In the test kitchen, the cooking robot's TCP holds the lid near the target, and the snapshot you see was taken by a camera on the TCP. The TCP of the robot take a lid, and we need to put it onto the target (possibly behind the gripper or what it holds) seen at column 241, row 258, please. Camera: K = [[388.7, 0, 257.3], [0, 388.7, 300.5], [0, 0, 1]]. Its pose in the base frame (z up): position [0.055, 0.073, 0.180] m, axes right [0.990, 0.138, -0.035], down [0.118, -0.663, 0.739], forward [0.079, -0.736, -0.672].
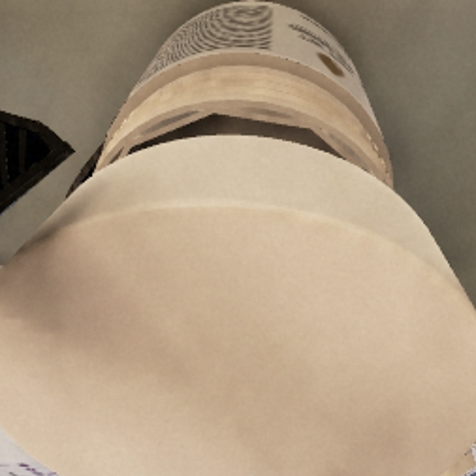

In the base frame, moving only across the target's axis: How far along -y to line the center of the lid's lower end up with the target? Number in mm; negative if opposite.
1.2
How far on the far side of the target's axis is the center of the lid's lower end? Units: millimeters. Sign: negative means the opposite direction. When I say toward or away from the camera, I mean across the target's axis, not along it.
-1.2
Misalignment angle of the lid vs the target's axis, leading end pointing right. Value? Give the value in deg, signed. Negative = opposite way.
1
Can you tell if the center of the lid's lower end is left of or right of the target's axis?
Right
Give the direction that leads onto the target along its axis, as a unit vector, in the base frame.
[0.00, 0.00, -1.00]
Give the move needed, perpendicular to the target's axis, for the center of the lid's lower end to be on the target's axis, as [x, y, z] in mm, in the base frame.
[-1.6, -1.2, 0.0]
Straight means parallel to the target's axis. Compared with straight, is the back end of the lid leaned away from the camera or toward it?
Toward the camera
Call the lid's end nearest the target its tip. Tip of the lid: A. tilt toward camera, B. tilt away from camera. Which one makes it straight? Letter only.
A
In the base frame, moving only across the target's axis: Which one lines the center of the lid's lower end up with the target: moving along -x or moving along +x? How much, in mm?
1.6 mm -x
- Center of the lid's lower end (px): [240, 338]
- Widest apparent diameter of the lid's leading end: 414 px
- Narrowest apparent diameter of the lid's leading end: 305 px
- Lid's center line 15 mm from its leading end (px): [236, 385]
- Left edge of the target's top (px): [88, 244]
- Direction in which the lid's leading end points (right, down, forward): [0.04, -0.64, 0.77]
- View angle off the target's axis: 42°
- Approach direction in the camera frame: [0.04, -0.74, 0.67]
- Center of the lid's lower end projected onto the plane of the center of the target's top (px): [247, 255]
